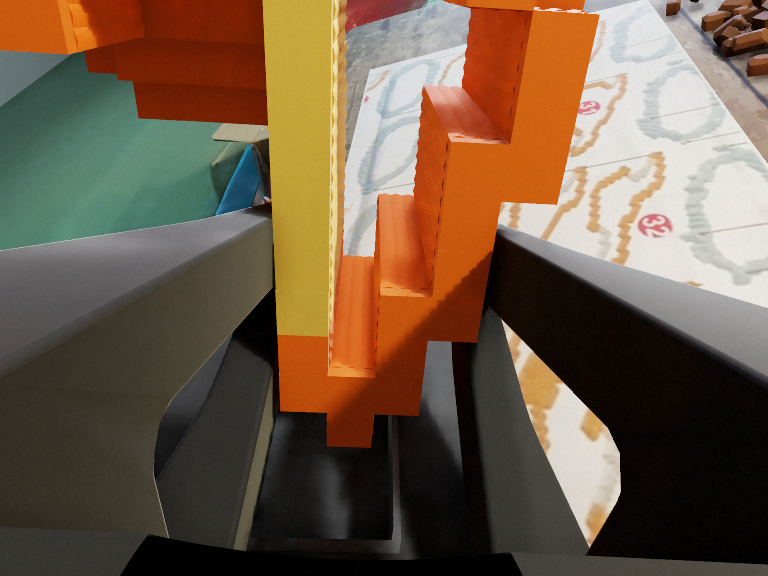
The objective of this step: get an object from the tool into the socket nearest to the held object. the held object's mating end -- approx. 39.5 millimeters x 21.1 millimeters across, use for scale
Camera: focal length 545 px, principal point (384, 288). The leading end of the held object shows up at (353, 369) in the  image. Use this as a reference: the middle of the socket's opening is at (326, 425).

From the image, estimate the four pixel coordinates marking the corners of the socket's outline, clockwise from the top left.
(278, 344), (390, 348), (393, 540), (235, 536)

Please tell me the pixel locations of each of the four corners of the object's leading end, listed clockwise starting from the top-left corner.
(339, 313), (373, 314), (372, 449), (325, 447)

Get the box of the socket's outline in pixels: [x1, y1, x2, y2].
[235, 344, 393, 540]

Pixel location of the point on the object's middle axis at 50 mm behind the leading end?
(364, 89)

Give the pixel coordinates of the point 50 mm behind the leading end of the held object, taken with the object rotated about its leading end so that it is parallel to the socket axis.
(357, 100)

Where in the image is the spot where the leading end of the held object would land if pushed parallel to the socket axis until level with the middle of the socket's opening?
(352, 389)

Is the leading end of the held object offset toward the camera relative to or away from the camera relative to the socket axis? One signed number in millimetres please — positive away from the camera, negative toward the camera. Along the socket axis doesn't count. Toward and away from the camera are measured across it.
+8.6

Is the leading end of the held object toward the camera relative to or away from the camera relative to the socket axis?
Away

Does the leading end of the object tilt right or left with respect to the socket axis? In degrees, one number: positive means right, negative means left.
-1.3

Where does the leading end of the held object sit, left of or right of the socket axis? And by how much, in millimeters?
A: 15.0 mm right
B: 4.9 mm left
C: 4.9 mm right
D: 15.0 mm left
C

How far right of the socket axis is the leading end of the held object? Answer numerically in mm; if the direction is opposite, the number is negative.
+4.9

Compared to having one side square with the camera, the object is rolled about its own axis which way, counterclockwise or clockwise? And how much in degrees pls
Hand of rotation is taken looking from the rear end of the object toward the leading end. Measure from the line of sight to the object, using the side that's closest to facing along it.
Clockwise, 0.5 degrees

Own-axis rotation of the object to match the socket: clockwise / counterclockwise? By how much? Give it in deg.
Clockwise, 0.5 degrees

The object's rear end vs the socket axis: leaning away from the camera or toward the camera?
Away

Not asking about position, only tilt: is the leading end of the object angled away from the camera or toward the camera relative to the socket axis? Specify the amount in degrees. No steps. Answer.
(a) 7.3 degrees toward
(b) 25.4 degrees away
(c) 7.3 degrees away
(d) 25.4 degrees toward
a

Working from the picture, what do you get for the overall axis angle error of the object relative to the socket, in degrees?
7.4 degrees
